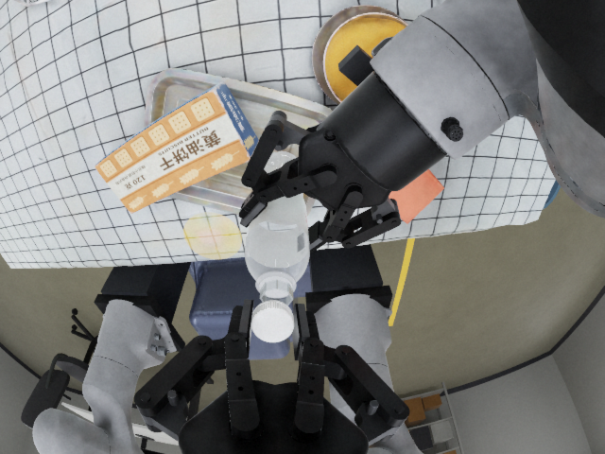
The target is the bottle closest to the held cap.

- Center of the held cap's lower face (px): (272, 317)
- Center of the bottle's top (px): (276, 298)
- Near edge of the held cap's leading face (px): (273, 299)
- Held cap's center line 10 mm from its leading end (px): (272, 325)
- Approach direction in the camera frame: [-0.04, -0.60, 0.80]
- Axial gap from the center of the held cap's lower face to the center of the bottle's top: 11.9 mm
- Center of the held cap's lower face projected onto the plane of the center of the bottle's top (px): (273, 304)
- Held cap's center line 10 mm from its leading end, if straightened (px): (272, 329)
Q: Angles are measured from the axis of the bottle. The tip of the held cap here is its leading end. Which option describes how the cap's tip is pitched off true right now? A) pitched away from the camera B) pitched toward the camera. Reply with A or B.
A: A
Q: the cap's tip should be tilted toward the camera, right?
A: yes
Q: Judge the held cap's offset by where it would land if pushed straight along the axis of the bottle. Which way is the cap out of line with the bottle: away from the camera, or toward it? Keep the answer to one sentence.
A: It is out of line away from the camera.
